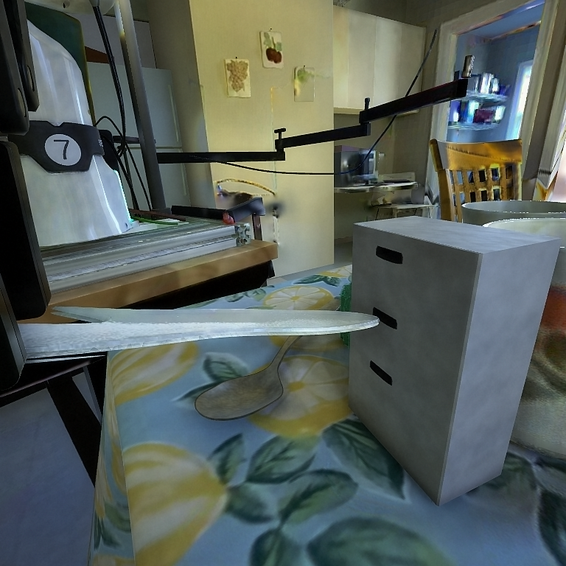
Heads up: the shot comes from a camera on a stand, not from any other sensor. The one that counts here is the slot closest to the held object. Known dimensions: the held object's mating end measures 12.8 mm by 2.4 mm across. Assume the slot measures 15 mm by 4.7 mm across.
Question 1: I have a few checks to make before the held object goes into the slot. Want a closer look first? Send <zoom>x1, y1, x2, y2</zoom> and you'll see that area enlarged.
<zoom>270, 250, 420, 400</zoom>
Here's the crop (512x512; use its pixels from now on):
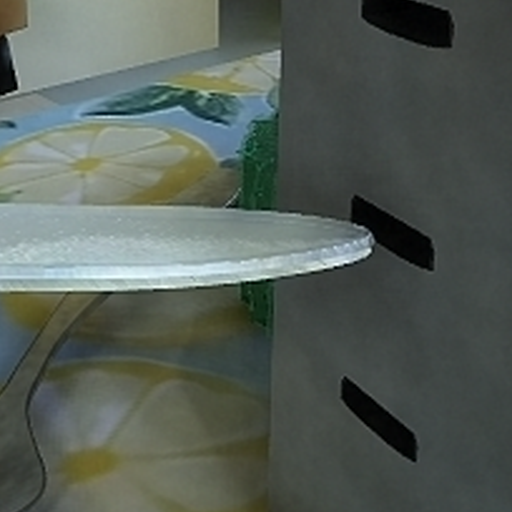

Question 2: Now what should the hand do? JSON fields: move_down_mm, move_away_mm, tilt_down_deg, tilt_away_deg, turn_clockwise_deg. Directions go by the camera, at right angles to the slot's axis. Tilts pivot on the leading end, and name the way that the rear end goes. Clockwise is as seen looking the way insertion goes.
{"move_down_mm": 0.3, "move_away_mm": 1.5, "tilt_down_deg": 7, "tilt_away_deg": 18, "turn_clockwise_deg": -7}
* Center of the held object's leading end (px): x=368, y=235
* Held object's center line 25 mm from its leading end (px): x=226, y=243
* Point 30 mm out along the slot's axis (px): x=183, y=285
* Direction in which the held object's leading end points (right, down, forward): [0.81, 0.03, 0.58]
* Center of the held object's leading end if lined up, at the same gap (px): x=361, y=240
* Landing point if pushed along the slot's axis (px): x=396, y=228
